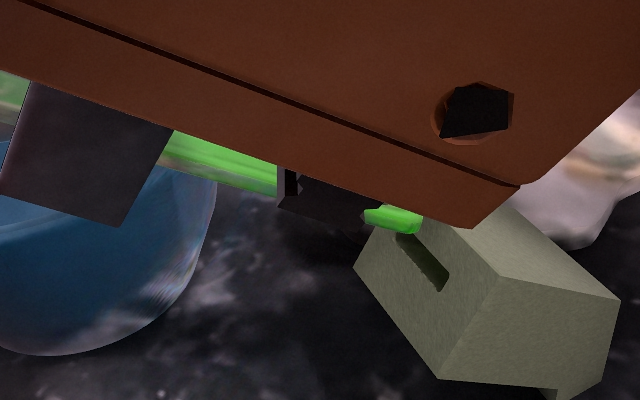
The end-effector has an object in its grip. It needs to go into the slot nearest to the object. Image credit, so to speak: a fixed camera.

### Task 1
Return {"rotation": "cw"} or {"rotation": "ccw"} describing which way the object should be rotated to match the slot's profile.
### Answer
{"rotation": "cw"}

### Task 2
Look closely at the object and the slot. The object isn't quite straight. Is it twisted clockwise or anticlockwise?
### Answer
anticlockwise

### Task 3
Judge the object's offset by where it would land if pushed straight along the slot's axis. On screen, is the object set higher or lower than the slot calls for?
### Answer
higher

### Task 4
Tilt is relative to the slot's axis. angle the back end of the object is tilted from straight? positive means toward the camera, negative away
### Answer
-18°

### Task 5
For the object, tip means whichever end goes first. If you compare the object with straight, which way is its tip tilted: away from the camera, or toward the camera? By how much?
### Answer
Toward the camera, 18 degrees

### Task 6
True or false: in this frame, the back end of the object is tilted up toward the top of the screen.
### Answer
True

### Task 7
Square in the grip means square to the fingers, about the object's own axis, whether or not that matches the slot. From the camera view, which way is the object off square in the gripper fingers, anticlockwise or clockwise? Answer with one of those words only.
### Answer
anticlockwise
